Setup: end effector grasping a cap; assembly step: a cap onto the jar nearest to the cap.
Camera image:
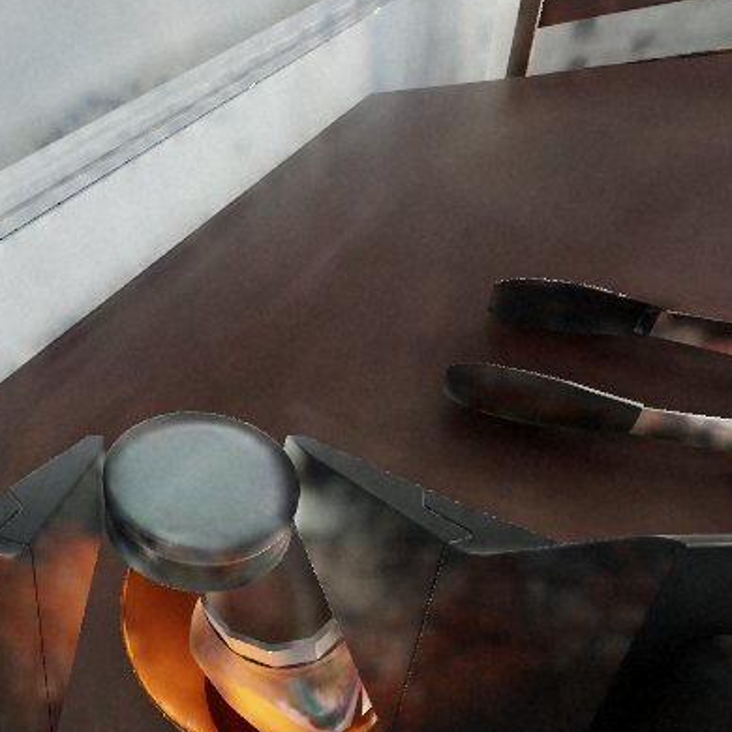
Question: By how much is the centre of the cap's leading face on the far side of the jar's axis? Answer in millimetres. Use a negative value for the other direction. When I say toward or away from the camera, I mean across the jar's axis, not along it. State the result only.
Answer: +9.1
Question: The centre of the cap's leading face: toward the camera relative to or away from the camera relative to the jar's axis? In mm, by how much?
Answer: away, 9.1 mm
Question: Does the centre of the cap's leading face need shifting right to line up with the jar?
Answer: yes
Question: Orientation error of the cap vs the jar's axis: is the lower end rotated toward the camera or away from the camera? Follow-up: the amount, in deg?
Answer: toward, 6°
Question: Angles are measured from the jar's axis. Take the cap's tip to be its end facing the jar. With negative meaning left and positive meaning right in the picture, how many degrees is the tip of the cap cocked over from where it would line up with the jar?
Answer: -17°
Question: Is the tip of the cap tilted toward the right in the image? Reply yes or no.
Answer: no
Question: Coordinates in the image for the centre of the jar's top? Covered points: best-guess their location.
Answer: (270, 569)
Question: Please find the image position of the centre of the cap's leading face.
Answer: (196, 509)
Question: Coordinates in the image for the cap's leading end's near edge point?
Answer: (219, 593)
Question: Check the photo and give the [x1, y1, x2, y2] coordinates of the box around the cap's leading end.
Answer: [103, 448, 291, 593]
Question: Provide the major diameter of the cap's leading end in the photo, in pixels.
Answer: 190 px
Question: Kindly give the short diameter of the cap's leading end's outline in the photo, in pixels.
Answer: 143 px
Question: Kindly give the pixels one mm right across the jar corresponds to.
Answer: 4.3
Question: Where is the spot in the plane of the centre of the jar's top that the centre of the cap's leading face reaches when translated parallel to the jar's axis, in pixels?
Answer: (211, 549)
